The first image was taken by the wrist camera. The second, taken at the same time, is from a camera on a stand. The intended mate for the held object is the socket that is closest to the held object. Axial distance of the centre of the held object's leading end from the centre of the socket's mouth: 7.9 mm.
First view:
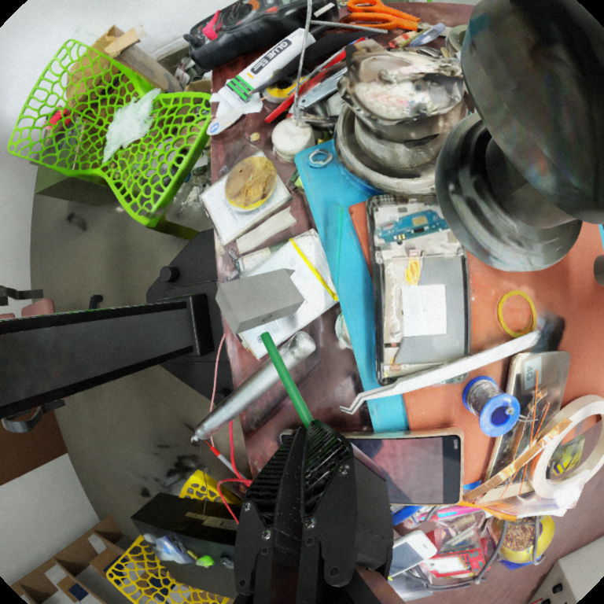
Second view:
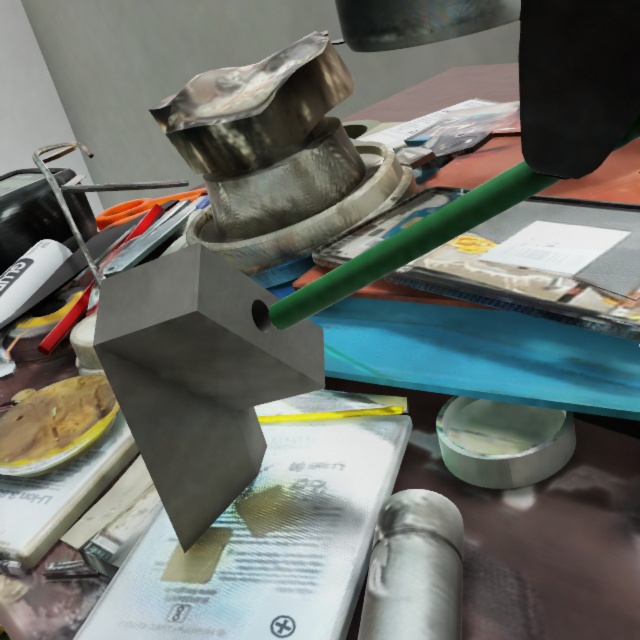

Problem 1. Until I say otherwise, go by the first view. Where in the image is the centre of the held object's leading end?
[264, 334]
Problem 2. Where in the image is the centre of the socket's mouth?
[267, 318]
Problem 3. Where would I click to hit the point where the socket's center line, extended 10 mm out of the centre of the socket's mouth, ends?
[274, 330]
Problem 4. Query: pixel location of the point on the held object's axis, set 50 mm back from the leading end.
[298, 401]
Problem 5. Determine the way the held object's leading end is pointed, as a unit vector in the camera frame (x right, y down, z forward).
[-0.45, -0.76, 0.47]
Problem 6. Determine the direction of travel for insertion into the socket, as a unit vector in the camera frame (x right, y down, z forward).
[-0.52, -0.80, 0.31]
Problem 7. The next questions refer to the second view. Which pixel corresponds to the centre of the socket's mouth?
[261, 315]
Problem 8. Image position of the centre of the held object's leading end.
[277, 318]
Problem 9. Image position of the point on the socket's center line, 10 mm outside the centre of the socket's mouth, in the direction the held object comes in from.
[296, 304]
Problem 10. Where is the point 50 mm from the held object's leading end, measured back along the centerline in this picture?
[469, 210]
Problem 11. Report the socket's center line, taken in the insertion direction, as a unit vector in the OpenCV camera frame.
[-0.85, 0.26, 0.46]
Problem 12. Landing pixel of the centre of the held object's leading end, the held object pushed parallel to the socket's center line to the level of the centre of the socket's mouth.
[248, 327]
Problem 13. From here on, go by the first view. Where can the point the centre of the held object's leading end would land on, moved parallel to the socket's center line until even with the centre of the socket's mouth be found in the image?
[258, 324]
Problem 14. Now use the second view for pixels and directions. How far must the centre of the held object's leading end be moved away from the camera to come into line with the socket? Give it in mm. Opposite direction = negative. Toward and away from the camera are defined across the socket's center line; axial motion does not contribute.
7.0
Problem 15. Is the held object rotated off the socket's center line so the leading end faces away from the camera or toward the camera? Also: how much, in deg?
Away, 3°
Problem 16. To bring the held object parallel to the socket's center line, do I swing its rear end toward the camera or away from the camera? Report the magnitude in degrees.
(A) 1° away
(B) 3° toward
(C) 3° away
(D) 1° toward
C
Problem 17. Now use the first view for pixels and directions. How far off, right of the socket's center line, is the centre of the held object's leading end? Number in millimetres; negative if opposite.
-6.9
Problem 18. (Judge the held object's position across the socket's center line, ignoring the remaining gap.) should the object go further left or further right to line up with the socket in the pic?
further right
